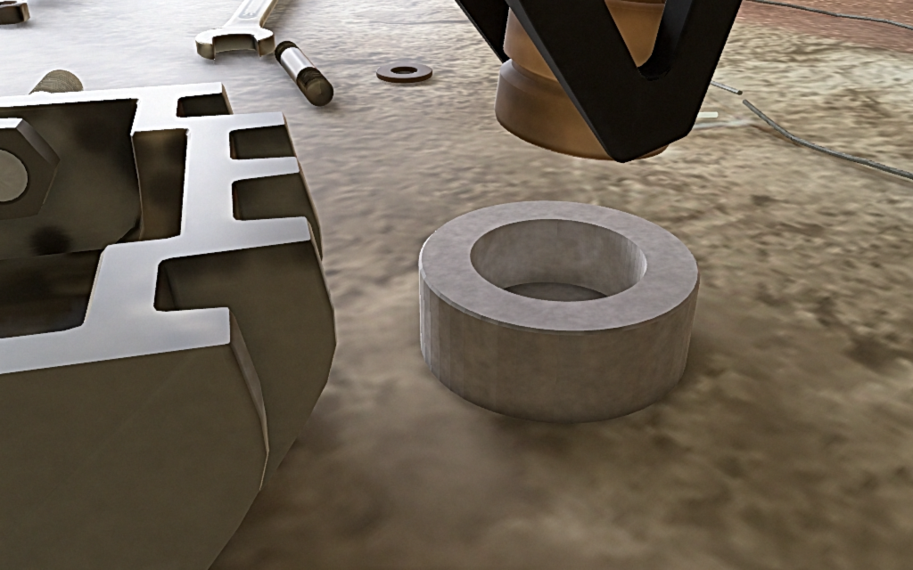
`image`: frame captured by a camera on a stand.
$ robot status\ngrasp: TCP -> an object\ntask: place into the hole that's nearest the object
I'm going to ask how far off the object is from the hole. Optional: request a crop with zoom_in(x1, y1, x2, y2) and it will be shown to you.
zoom_in(330, 0, 810, 480)
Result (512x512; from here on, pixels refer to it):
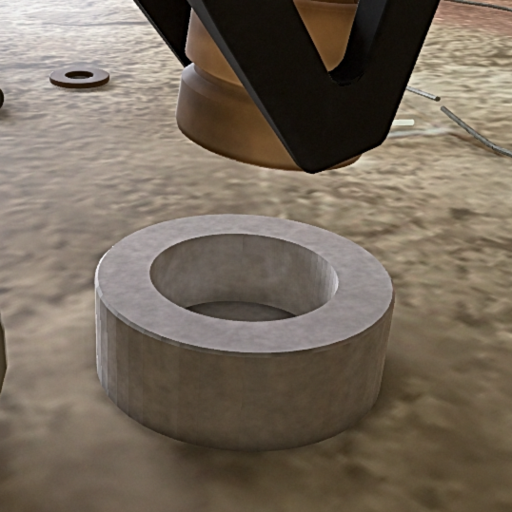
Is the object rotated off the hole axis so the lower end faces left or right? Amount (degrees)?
Left, 7.1°
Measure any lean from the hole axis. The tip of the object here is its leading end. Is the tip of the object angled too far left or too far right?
Too far left
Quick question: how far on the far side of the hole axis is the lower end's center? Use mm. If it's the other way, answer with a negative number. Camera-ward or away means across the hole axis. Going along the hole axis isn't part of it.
4.6
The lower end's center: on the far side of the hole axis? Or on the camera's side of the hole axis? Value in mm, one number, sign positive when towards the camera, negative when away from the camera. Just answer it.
-4.6
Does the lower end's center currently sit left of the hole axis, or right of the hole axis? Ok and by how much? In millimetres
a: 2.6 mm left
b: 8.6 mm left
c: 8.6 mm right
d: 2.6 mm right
d
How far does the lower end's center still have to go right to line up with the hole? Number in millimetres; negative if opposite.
-2.6
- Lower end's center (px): (267, 137)
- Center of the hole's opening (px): (243, 273)
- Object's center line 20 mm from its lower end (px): (292, 22)
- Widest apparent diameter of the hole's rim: 189 px
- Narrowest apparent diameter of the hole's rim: 87 px
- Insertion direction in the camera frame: [0.00, 0.87, 0.50]
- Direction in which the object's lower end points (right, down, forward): [-0.13, 0.86, 0.50]
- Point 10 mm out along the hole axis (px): (246, 224)
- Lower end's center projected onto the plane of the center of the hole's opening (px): (258, 263)
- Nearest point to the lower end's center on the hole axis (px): (251, 145)
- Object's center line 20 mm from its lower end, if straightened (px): (277, 21)
